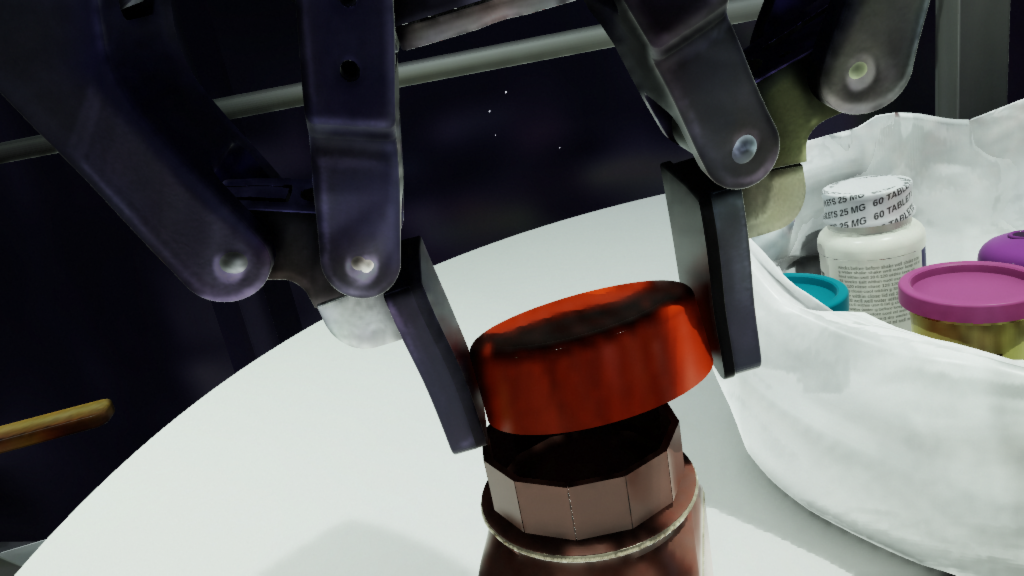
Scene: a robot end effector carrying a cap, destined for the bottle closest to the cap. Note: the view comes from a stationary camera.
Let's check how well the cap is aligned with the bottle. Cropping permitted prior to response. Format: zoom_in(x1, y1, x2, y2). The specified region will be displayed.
zoom_in(370, 166, 780, 576)
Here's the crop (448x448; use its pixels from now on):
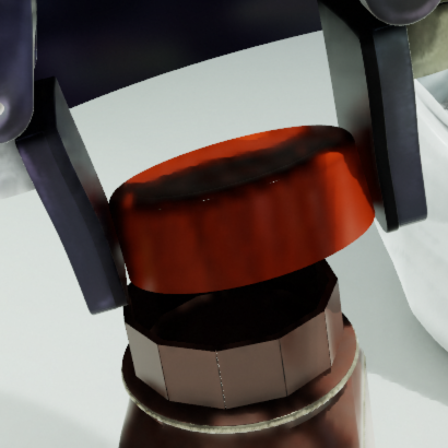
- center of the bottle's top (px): x=226, y=284
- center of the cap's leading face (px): x=248, y=239
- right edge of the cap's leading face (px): x=372, y=207
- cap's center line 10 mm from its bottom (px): x=233, y=186
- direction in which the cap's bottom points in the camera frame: [0.28, 0.95, 0.15]
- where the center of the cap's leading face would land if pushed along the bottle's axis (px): x=254, y=272
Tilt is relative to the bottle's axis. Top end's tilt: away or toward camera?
away
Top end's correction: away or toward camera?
toward
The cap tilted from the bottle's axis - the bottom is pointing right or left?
right
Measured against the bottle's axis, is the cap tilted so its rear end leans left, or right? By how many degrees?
left, 6°
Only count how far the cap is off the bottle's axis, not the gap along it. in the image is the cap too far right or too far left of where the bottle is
too far right
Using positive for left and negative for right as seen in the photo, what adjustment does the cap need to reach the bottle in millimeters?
+5.2 mm
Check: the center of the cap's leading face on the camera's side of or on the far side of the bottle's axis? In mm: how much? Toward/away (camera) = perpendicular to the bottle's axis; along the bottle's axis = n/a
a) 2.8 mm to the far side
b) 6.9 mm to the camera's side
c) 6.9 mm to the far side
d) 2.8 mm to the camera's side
a
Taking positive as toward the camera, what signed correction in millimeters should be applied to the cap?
+2.8 mm
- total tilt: 10°
